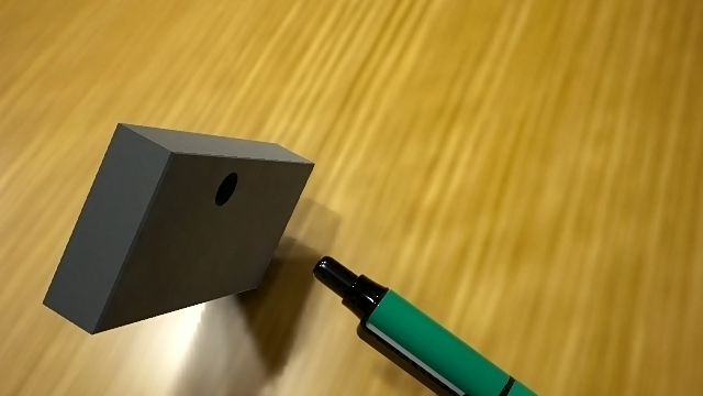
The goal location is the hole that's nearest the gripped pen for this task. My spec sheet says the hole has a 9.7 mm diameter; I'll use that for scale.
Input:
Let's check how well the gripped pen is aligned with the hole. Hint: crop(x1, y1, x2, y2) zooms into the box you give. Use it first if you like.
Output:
crop(180, 80, 460, 360)
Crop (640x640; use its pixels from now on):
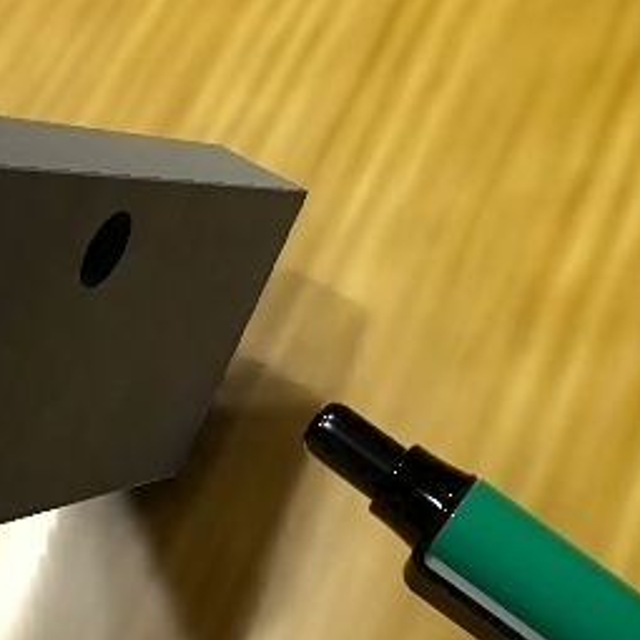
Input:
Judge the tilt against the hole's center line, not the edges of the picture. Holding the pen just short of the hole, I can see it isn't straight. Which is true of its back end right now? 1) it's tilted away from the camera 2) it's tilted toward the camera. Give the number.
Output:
1
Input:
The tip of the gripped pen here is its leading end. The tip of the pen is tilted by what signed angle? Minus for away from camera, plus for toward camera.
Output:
+7°
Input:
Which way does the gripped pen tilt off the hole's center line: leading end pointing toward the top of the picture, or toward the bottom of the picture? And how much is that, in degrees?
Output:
up, 7 degrees
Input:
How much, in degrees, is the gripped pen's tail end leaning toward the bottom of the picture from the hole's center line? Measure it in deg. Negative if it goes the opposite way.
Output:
7
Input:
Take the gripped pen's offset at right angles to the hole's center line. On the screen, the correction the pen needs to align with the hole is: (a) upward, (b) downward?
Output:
(a) upward
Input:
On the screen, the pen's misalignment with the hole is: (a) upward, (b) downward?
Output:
(b) downward
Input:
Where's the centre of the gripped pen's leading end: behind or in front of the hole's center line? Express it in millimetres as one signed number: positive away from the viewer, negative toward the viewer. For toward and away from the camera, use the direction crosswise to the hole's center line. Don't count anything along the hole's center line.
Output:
3
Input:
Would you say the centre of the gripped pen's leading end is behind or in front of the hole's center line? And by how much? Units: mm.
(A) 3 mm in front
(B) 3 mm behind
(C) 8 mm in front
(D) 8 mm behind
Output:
B
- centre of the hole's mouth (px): (106, 249)
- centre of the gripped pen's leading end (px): (314, 419)
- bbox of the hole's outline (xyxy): [80, 210, 131, 288]
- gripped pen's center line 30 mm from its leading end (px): (539, 585)
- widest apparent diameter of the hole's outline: 86 px
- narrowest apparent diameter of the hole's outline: 34 px
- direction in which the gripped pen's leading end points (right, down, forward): [-0.81, -0.57, 0.15]
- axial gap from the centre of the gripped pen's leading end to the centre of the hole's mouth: 30 mm
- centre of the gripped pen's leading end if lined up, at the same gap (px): (332, 372)
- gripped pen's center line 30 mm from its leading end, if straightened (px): (556, 553)
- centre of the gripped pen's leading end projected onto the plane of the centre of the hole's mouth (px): (91, 296)
